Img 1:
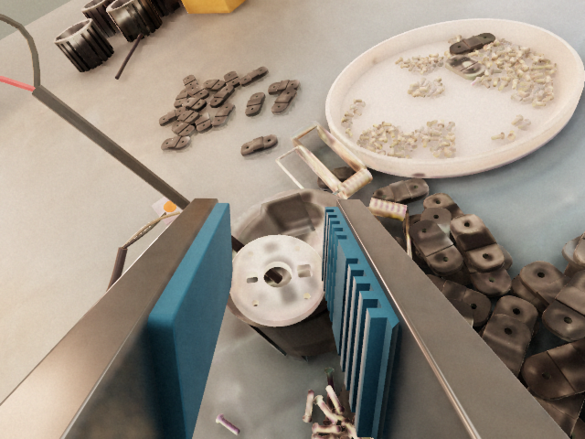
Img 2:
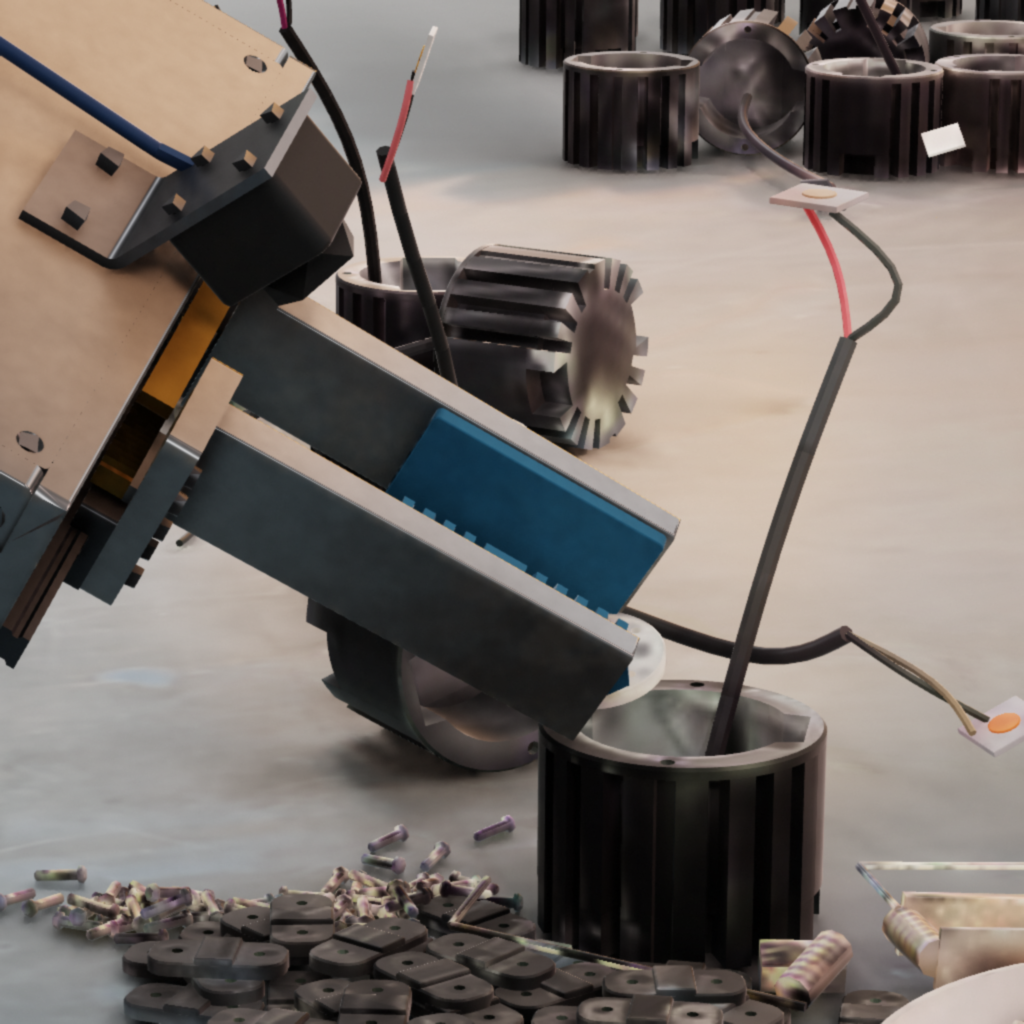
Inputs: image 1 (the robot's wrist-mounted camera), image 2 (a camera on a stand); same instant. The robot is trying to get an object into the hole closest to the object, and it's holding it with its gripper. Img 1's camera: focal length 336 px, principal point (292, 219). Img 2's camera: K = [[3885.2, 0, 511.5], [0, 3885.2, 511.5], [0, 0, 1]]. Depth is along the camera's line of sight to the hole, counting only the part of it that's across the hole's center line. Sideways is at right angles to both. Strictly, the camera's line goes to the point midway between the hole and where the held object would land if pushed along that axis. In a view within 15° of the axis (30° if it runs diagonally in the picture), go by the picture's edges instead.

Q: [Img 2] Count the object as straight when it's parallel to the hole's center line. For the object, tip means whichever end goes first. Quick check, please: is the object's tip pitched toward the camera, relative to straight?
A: No
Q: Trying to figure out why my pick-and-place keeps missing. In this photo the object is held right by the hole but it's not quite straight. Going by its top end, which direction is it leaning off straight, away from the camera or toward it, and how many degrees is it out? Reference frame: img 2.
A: Toward the camera, 19°
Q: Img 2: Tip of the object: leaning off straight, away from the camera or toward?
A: Away
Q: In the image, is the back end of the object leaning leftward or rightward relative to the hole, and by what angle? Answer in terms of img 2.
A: Leftward, 4°
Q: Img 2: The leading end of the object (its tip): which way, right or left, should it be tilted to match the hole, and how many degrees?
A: Left, 4°
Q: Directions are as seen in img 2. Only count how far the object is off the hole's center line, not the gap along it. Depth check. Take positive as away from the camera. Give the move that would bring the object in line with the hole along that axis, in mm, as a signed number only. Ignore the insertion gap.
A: -2.4
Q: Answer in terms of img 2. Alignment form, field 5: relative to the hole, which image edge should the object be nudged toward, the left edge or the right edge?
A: Right edge
